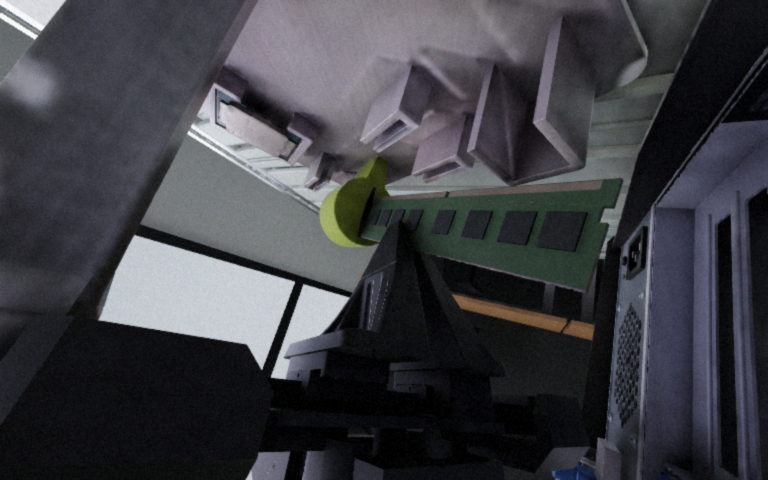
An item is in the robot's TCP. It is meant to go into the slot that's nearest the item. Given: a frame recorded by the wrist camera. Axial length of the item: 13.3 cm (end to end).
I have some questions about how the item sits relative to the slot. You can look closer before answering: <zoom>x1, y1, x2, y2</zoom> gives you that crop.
<zoom>300, 160, 500, 360</zoom>
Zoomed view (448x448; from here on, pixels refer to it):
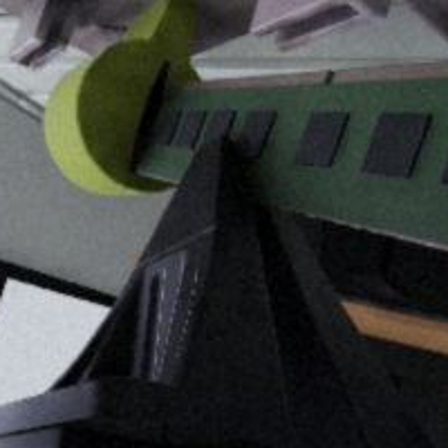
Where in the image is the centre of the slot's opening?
(149, 115)
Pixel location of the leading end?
(155, 128)
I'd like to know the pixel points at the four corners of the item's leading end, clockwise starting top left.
(170, 82), (174, 84), (139, 174), (135, 172)
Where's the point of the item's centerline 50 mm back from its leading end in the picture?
(247, 135)
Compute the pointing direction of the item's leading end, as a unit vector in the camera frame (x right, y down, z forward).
[-0.48, -0.11, 0.87]
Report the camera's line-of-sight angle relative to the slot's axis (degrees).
30 degrees
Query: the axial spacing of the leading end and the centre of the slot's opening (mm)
4.8 mm
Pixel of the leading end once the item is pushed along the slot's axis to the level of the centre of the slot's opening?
(147, 130)
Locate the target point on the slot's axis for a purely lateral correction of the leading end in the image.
(157, 113)
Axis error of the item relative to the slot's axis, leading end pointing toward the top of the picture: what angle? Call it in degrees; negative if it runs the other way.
8
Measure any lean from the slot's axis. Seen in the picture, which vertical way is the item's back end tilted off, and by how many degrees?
Down, 8°
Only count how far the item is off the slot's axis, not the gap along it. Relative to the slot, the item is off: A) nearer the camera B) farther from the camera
A
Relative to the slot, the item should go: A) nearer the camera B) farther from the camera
B
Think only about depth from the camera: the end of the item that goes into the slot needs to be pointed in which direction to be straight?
Toward the camera
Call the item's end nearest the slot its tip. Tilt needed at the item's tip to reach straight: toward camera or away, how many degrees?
Toward, 6°
